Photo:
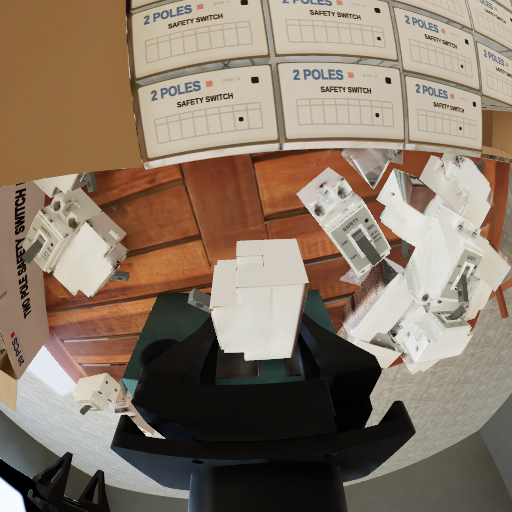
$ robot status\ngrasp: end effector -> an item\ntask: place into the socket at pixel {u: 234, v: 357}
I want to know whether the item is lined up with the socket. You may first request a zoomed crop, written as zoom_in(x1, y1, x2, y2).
zoom_in(160, 180, 410, 430)
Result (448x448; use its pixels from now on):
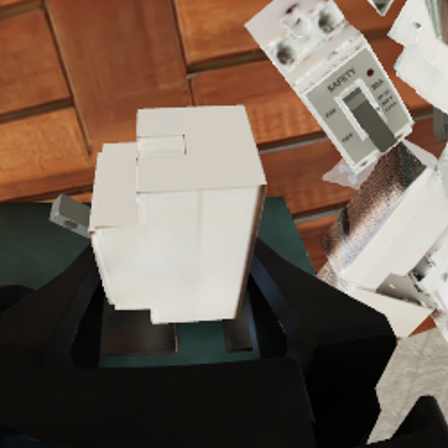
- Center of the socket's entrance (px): (133, 318)
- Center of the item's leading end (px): (192, 285)
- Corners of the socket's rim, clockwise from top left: (95, 288), (173, 287), (177, 351), (87, 352)

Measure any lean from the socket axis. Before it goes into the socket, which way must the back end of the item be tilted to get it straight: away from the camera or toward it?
The back end must be tilted 16° away from the camera.

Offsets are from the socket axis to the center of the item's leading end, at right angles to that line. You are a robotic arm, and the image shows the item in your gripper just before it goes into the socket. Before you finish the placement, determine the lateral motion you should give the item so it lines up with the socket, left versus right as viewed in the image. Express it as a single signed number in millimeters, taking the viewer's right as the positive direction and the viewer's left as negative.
-24.3 mm

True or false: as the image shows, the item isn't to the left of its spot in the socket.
True

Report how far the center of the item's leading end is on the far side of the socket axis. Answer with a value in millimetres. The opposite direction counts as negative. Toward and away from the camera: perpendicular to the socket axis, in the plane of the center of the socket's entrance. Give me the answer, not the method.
9.6

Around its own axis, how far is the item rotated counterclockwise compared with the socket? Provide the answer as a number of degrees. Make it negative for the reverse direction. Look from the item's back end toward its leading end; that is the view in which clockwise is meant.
0

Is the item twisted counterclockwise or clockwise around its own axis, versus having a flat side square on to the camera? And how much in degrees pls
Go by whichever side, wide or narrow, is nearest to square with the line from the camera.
5° counterclockwise
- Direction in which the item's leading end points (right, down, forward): [0.03, 0.74, 0.68]
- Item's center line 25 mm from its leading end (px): (193, 251)
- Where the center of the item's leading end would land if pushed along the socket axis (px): (192, 299)
